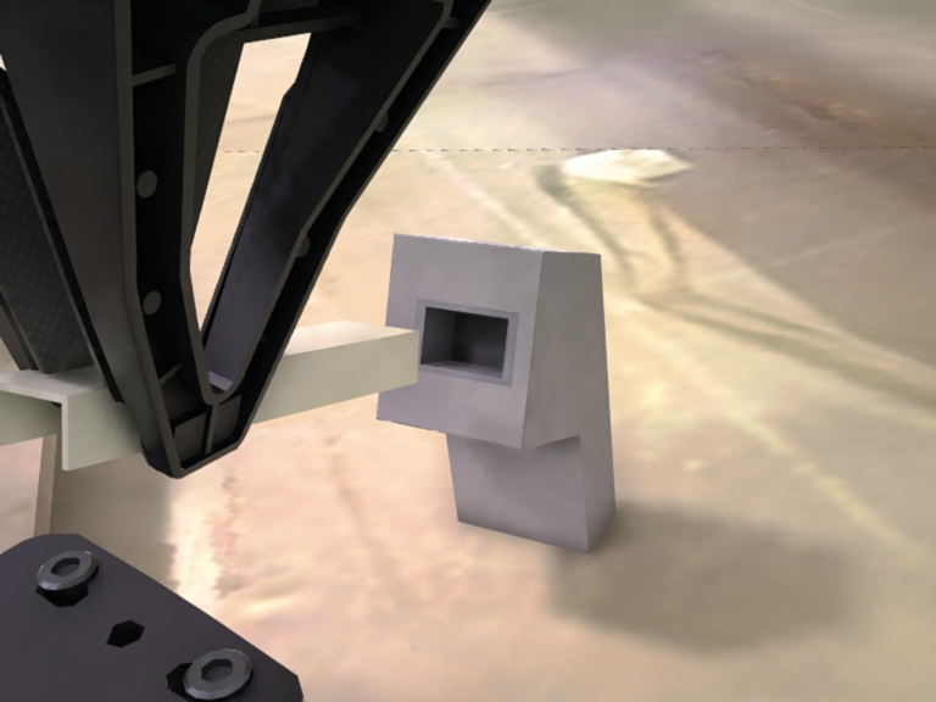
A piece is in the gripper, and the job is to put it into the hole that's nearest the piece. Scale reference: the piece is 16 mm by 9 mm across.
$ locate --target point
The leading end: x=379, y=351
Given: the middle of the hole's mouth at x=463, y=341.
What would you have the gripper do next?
Tilt the piece's tail end 4 deg toward the top of the picture and 2 deg toward the viewer, pivoting on its leading end. Then slide it straight in.
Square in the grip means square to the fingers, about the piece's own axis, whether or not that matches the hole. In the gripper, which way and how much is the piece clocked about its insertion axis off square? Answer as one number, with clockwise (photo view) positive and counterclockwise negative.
-13°
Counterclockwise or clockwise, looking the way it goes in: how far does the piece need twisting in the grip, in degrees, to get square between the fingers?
clockwise, 13 degrees
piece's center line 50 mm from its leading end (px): x=171, y=393
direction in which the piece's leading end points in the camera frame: [0.51, -0.12, 0.85]
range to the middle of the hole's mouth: 23.2 cm
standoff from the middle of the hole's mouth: 29.5 mm
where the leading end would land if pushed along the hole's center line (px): x=462, y=343
